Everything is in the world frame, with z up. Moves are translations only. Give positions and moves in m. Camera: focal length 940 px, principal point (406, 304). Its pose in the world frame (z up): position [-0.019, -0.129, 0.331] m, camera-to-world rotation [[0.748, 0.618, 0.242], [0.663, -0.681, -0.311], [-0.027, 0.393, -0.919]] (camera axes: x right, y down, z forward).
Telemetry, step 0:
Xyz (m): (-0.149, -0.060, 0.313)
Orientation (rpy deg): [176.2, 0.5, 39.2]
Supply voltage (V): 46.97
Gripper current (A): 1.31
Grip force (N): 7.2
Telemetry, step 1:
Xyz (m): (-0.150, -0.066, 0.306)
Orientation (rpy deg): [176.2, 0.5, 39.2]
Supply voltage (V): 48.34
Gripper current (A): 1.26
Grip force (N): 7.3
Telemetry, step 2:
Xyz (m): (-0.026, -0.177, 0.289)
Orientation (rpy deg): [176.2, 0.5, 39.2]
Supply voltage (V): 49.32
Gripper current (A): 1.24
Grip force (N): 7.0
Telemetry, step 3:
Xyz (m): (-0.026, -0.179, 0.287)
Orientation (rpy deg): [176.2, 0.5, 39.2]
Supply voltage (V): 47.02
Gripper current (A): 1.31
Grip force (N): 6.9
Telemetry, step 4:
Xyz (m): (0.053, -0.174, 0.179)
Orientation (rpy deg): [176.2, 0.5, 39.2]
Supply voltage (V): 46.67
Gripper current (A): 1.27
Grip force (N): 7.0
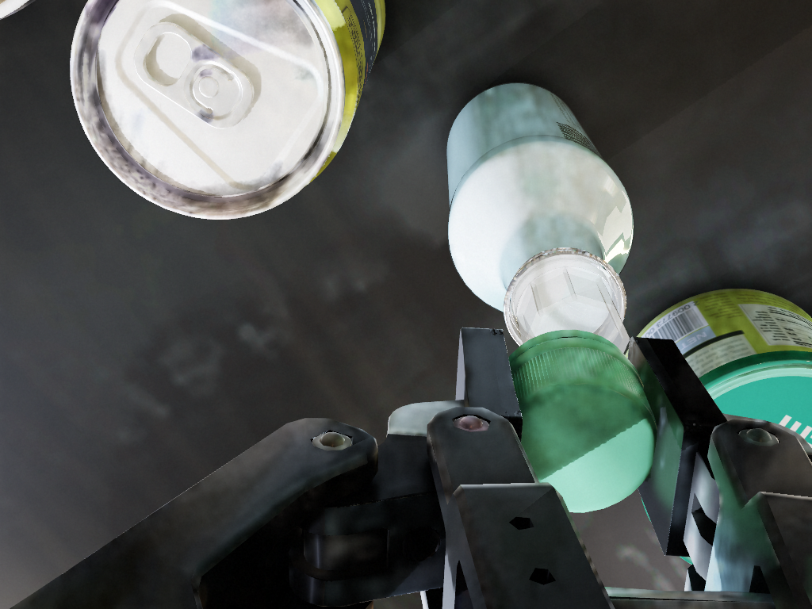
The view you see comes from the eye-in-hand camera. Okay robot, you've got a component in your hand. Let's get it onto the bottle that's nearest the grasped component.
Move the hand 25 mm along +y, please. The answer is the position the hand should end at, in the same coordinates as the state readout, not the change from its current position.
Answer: (0.053, -0.149, 0.179)

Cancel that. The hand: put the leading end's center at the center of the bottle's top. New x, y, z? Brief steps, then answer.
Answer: Now at (0.053, -0.174, 0.179)
Move by (0.004, 0.003, -0.022)
x: 0.053 + 0.004 = 0.057
y: -0.174 + 0.003 = -0.171
z: 0.179 - 0.022 = 0.157
Answer: (0.057, -0.171, 0.157)

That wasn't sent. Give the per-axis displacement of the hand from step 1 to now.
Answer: (0.203, -0.108, -0.127)

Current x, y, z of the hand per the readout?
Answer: (0.053, -0.174, 0.179)

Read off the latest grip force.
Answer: 7.0 N
